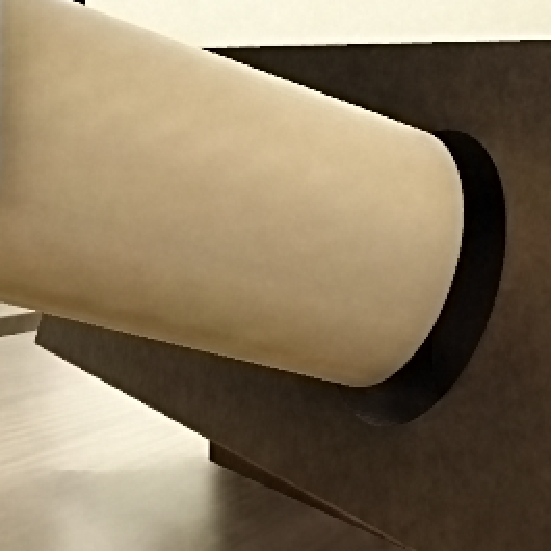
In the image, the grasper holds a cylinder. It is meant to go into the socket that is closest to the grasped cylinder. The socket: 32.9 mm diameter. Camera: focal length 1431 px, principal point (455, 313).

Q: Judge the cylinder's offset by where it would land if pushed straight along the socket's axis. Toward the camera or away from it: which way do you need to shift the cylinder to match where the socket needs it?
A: Toward
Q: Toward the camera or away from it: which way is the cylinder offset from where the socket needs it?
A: Away
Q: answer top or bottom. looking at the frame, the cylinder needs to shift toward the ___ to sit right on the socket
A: bottom
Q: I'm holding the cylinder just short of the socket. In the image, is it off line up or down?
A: up
